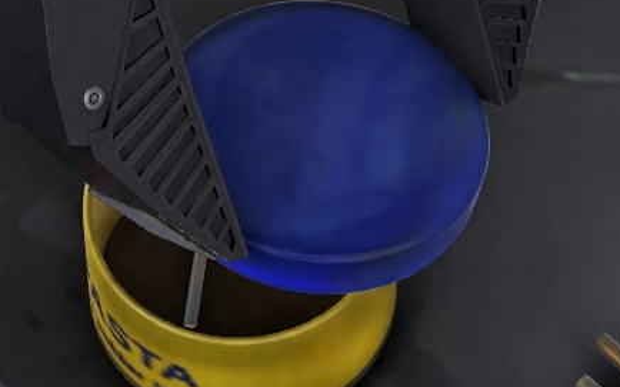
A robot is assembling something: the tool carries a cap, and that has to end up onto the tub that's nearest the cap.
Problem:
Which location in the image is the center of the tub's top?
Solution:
[237, 205]
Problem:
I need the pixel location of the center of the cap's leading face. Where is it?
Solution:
[316, 167]
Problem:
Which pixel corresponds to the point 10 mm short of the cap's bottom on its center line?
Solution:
[320, 137]
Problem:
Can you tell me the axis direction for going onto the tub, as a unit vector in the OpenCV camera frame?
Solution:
[0.03, 0.46, 0.89]
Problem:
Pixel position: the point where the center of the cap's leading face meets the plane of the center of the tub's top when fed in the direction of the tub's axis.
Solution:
[315, 201]
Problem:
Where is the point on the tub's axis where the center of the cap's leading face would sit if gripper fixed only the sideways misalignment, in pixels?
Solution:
[236, 171]
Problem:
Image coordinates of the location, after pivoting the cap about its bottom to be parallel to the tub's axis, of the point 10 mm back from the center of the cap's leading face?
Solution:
[316, 144]
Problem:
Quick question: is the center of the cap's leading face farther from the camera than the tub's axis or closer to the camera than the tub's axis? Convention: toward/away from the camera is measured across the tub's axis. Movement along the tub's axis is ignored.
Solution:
Farther
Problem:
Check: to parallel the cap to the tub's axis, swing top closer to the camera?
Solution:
Yes
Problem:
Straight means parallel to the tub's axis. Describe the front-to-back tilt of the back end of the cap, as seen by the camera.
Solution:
Leaning away from the camera
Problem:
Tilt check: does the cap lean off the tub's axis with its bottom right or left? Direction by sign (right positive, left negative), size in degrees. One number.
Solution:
-4
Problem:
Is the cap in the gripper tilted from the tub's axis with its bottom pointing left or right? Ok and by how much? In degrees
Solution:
Left, 4 degrees
